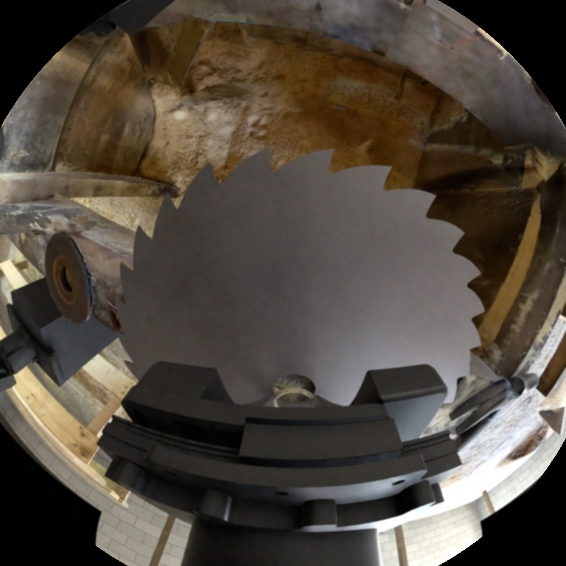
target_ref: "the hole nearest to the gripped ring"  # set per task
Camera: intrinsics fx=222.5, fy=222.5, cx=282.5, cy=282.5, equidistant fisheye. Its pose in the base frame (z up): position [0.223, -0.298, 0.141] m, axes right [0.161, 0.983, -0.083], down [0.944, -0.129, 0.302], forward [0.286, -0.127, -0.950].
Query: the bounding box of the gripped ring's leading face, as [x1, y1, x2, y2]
[273, 387, 314, 412]
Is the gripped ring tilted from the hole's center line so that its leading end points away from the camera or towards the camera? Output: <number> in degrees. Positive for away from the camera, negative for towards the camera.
-3
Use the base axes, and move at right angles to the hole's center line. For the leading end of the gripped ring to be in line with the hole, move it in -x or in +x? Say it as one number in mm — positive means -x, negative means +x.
9.3
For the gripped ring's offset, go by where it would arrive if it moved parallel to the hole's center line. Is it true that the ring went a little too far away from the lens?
Yes
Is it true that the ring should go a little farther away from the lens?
No
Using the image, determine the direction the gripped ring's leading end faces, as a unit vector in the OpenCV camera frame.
[0.06, -0.35, 0.94]
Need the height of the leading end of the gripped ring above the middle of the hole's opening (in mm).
2.5
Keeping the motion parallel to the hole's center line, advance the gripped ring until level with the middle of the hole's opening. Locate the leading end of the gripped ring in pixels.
(294, 398)
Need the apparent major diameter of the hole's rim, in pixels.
43
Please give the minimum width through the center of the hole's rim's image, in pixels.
29
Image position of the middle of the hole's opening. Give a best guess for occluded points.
(294, 389)
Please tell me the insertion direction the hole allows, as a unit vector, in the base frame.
[0.00, 0.00, -1.00]
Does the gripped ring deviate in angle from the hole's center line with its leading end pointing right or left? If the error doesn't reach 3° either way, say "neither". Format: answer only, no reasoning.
neither
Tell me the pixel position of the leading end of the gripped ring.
(293, 400)
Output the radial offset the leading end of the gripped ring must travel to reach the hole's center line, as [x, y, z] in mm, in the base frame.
[-9.3, 1.3, 0.0]
